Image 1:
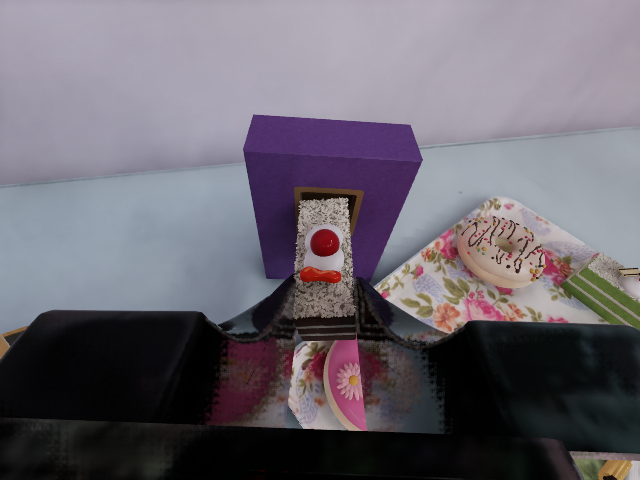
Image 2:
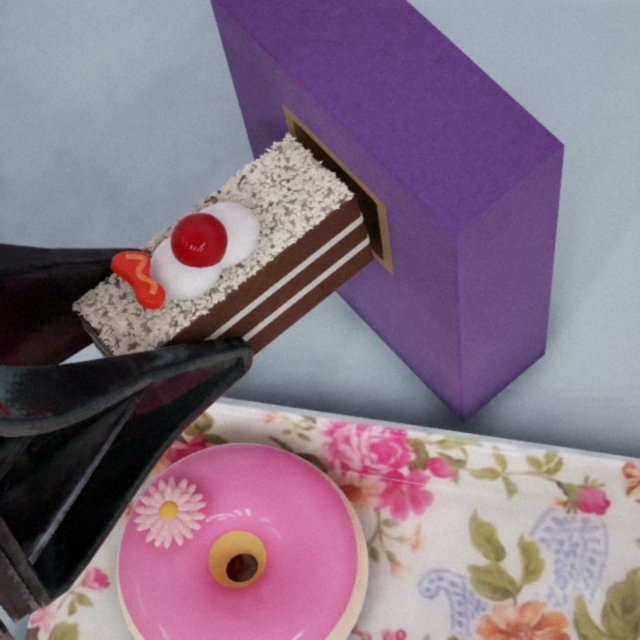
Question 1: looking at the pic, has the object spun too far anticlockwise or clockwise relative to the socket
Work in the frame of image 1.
anticlockwise

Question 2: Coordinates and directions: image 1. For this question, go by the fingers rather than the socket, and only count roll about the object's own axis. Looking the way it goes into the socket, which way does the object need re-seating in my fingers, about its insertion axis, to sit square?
Clockwise

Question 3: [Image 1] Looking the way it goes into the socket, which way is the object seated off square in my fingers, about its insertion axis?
Counterclockwise
